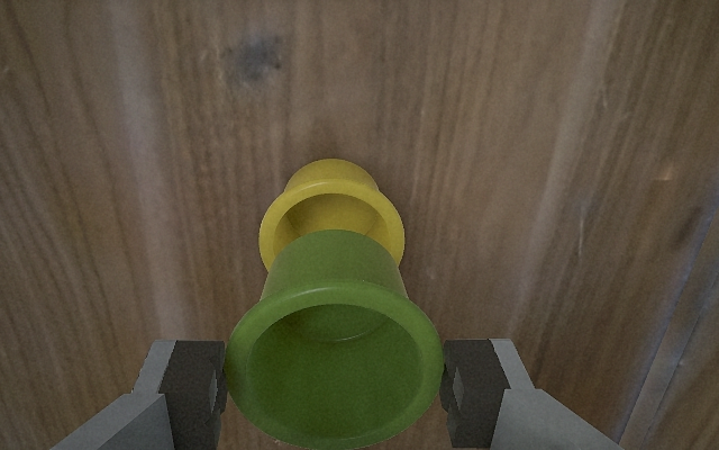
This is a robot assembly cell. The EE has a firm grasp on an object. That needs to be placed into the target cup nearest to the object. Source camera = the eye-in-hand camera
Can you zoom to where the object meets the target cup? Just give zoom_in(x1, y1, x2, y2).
zoom_in(100, 40, 510, 450)
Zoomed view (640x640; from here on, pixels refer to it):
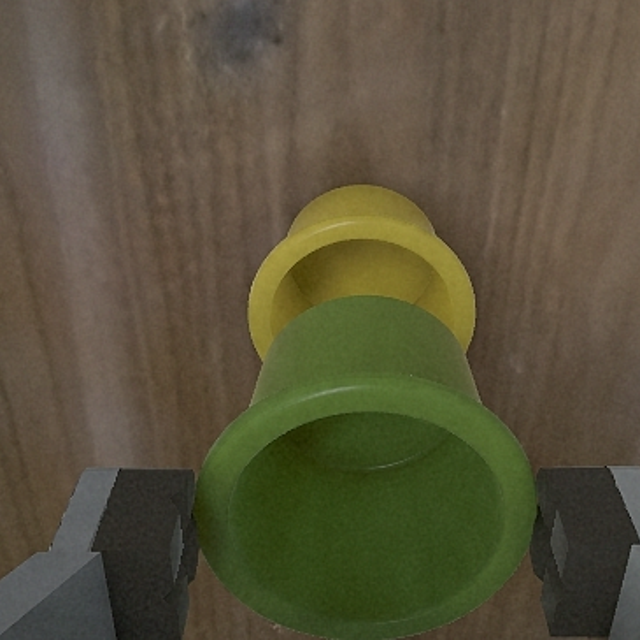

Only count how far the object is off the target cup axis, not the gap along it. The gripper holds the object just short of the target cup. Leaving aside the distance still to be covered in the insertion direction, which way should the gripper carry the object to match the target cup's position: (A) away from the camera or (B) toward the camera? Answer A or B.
A

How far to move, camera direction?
13.1 mm away from the camera.

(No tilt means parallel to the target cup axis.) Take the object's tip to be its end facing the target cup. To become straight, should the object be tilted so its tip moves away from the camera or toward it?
It should be tilted so its tip moves toward the camera.

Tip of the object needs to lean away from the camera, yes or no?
No
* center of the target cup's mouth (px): [362, 322]
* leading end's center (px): [365, 386]
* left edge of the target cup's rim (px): [269, 324]
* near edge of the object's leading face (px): [364, 293]
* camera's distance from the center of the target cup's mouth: 19.8 cm
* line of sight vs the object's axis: 35 degrees
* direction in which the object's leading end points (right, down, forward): [-0.05, -0.47, 0.88]
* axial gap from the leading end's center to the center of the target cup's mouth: 43.6 mm
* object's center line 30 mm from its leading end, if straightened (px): [367, 501]
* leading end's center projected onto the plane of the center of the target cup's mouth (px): [364, 274]
